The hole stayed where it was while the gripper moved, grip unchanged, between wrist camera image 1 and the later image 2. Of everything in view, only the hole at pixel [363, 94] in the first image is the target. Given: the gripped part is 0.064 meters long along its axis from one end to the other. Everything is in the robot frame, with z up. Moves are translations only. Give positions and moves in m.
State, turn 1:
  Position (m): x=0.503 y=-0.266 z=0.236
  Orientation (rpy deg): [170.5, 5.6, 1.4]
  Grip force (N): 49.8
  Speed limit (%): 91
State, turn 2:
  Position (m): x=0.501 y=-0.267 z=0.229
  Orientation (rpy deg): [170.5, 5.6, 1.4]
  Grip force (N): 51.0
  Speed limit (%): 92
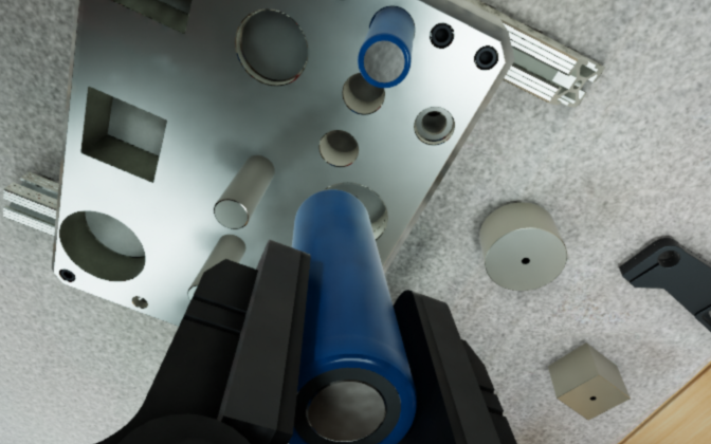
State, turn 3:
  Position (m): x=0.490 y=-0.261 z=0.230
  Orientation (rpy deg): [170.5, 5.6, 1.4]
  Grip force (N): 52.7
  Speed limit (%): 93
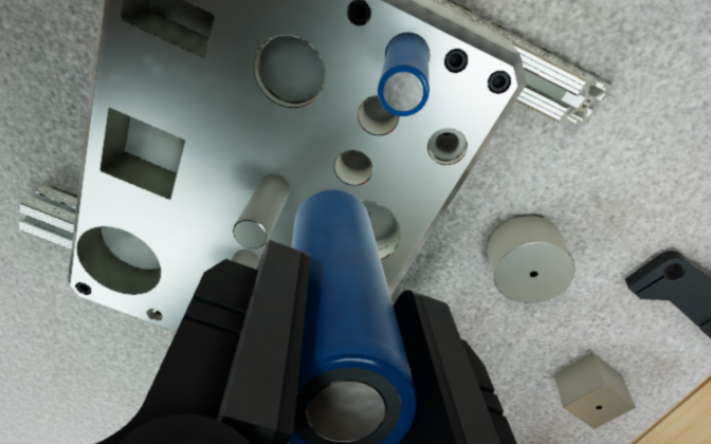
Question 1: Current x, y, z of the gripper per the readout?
x=0.490 y=-0.261 z=0.230

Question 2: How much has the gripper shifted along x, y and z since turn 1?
x=-0.013 y=0.005 z=-0.006

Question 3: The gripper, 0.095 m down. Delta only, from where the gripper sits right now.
x=0.000 y=0.000 z=-0.095
